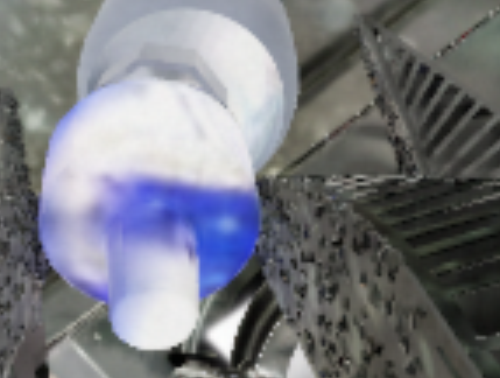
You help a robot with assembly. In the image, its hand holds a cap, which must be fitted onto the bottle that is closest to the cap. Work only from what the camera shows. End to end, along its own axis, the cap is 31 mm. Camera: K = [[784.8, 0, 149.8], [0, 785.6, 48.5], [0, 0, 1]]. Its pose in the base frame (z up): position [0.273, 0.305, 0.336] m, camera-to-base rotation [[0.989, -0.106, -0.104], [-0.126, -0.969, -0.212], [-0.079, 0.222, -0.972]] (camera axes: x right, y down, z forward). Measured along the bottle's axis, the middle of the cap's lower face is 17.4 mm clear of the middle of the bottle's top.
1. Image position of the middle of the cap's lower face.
(147, 165)
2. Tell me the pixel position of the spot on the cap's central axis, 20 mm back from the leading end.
(151, 255)
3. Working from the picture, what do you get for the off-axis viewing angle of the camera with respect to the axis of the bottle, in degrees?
19
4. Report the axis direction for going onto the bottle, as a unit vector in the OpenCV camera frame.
[0.08, -0.22, 0.97]
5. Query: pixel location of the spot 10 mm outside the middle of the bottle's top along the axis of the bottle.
(153, 146)
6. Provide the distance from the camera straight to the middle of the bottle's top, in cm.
13.4 cm
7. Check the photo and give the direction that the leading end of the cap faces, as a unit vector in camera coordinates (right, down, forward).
[-0.03, -0.43, 0.90]
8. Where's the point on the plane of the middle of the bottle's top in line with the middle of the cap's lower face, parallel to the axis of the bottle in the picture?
(155, 128)
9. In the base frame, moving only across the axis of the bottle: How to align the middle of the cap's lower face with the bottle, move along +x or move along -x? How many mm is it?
0 mm
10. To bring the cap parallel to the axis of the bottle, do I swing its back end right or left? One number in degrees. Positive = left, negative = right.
9
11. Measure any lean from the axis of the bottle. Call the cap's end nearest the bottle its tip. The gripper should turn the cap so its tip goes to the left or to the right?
So the tip goes to the right.
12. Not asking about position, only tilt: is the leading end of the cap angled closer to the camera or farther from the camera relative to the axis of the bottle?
Closer
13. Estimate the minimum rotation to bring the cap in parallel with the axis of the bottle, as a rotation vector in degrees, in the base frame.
[-14, -4, 0]
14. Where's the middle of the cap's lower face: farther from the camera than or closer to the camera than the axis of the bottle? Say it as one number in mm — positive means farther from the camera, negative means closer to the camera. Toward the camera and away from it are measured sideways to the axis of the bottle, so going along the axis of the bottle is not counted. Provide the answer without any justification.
0
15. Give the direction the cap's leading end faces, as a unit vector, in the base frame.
[-0.08, 0.23, -0.97]
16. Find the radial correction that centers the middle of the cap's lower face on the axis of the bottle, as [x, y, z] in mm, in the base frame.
[0.4, 0.2, 0.0]
